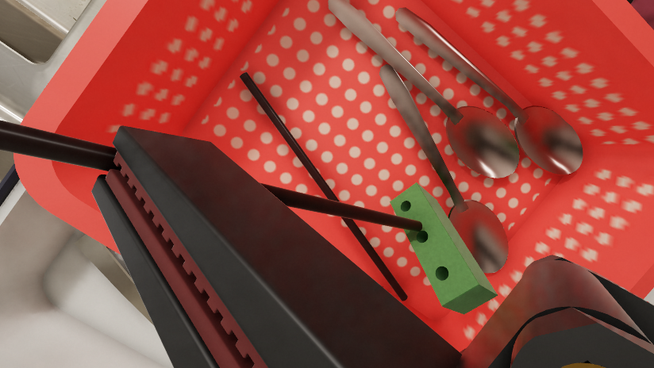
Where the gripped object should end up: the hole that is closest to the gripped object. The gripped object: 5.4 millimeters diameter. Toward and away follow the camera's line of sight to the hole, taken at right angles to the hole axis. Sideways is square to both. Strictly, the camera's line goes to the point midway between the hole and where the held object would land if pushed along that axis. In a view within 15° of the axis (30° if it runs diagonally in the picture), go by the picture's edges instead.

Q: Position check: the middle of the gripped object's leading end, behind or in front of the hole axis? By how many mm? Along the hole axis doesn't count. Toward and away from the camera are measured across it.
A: behind, 1 mm
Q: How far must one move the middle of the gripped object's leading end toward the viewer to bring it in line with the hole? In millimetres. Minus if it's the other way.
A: 1
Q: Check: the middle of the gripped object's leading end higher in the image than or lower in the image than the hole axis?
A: higher
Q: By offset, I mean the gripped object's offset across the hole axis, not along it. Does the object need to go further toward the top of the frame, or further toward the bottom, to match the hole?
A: Further toward the bottom
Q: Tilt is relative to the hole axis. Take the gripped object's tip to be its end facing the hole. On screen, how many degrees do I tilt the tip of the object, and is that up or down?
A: 12°, down
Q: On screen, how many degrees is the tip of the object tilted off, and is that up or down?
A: 12°, up
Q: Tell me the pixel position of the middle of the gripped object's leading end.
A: (417, 226)
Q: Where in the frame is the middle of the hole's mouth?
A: (422, 236)
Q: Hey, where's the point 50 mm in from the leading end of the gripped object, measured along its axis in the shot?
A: (349, 211)
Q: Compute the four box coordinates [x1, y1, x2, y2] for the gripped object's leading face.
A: [413, 220, 422, 231]
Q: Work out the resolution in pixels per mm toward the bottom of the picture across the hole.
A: 2.0
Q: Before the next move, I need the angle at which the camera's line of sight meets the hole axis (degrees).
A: 30 deg
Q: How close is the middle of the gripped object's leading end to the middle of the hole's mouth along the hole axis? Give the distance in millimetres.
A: 6 mm
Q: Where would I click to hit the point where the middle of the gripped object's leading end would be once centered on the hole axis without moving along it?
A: (416, 233)
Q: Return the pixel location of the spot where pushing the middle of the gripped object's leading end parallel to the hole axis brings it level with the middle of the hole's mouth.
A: (423, 230)
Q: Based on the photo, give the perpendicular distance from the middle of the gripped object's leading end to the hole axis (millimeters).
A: 3 mm
